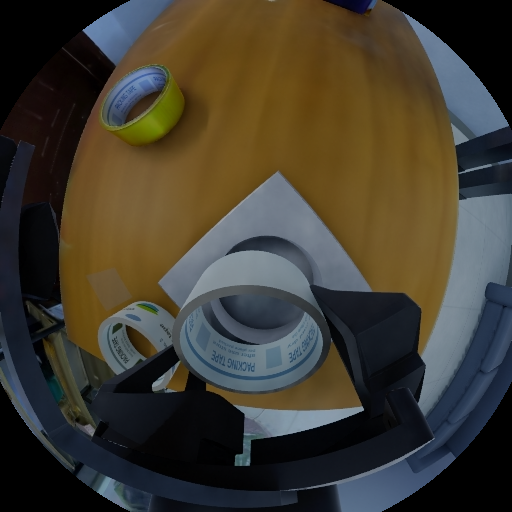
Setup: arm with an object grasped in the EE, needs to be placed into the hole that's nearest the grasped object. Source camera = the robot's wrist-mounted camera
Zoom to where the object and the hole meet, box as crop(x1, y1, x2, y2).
crop(90, 230, 340, 480)
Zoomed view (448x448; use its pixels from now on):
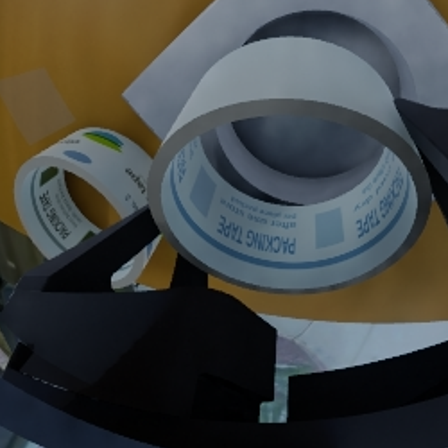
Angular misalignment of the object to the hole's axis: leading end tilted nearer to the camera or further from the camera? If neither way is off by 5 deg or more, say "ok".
Nearer
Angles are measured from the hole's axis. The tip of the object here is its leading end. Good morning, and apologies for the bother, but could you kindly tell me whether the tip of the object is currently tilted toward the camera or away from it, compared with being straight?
Toward
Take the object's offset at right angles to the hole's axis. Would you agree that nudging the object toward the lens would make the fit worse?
No
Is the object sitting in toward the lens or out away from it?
out
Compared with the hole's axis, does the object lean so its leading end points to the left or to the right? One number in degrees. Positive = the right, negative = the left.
1.5
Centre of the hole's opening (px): [316, 115]
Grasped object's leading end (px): [292, 139]
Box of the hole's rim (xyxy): [213, 10, 416, 204]
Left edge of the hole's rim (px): [214, 119]
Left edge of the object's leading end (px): [189, 139]
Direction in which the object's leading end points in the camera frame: [0.02, -0.34, 0.94]
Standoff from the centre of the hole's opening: 12.1 mm
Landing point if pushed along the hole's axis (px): [292, 129]
